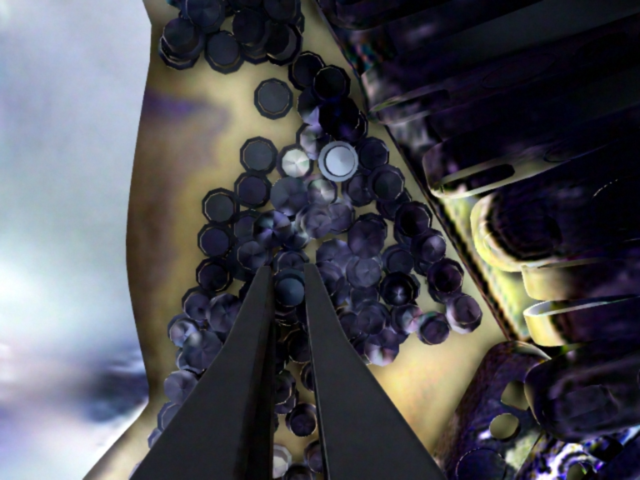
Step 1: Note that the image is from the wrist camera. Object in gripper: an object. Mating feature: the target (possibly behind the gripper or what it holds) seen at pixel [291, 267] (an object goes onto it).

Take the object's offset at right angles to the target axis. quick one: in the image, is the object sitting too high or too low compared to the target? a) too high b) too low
b
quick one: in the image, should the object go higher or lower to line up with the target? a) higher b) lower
a
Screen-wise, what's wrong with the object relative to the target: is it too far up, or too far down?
It's too far down on the screen.
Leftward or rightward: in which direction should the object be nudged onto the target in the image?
Rightward
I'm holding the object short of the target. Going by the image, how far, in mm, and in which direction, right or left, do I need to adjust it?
0.9 mm, right
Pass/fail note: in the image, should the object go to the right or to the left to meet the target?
To the right
